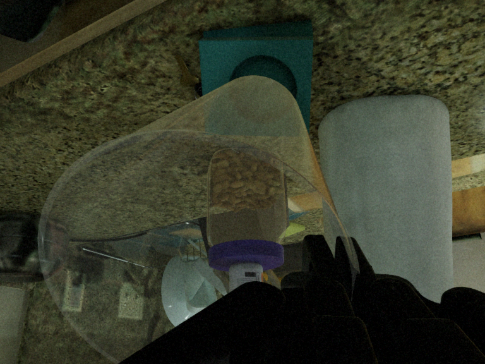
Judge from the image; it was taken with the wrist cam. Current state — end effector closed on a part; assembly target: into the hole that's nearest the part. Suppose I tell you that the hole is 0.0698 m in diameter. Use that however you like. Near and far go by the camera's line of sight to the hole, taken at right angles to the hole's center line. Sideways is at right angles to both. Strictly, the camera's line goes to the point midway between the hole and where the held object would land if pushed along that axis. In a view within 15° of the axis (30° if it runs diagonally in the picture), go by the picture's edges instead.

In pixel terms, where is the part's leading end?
(255, 119)
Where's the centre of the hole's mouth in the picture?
(261, 90)
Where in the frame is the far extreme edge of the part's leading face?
(240, 155)
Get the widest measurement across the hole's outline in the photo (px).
69 px
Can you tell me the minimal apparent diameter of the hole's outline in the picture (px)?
68 px
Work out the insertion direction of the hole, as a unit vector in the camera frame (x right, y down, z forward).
[0.15, -0.46, 0.88]
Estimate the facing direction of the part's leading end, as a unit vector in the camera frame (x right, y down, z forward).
[0.15, -0.45, 0.88]
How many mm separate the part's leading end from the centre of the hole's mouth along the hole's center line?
Unclear at this size: about 104 to 149 mm. A closer look would settle it.
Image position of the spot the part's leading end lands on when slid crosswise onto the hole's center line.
(243, 133)
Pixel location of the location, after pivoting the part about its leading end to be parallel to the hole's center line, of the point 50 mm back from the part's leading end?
(245, 145)
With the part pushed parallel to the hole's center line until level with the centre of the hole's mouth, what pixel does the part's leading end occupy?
(270, 79)
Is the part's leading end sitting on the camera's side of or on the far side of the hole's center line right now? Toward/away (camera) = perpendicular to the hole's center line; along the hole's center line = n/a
camera's side
